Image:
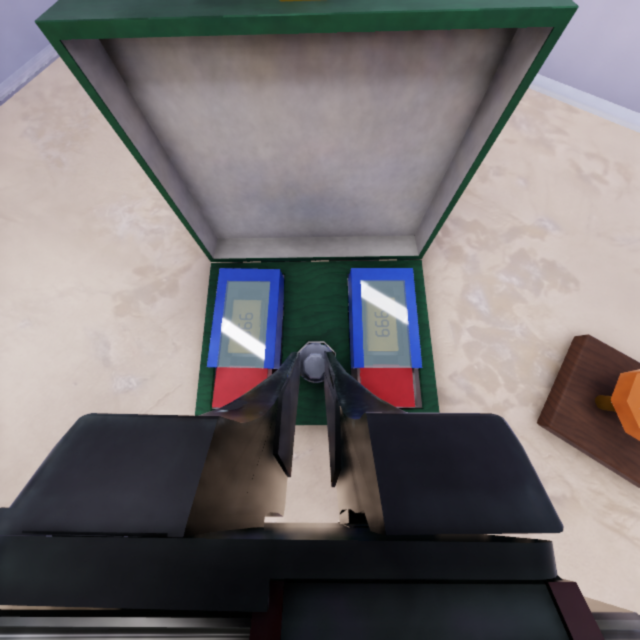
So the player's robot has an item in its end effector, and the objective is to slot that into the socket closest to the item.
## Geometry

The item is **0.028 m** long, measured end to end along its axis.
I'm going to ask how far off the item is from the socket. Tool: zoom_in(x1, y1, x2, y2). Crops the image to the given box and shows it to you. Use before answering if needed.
zoom_in(280, 310, 380, 410)
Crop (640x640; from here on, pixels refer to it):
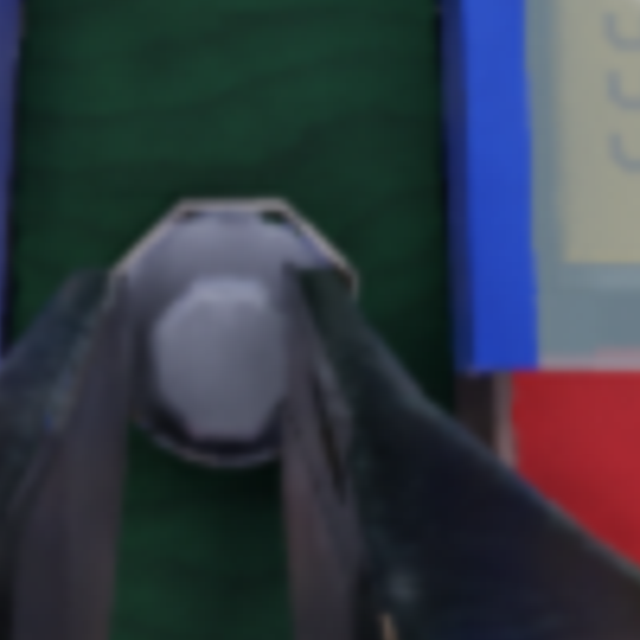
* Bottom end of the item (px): (232, 325)
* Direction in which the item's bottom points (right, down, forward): [0.01, 0.05, 1.00]
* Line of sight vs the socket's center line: 3 deg
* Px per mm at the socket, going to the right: 8.7
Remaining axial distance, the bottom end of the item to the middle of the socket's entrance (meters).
Hard to tell when looking along the axis: about 0.0000 to 0.0070 m. A side view would help.
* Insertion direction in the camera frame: [0.01, 0.22, 0.97]
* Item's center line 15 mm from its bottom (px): (228, 344)
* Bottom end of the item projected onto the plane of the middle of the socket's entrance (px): (233, 326)
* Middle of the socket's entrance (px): (230, 326)
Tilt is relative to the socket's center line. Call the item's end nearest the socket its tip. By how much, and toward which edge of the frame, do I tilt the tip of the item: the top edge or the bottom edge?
10° toward the bottom edge
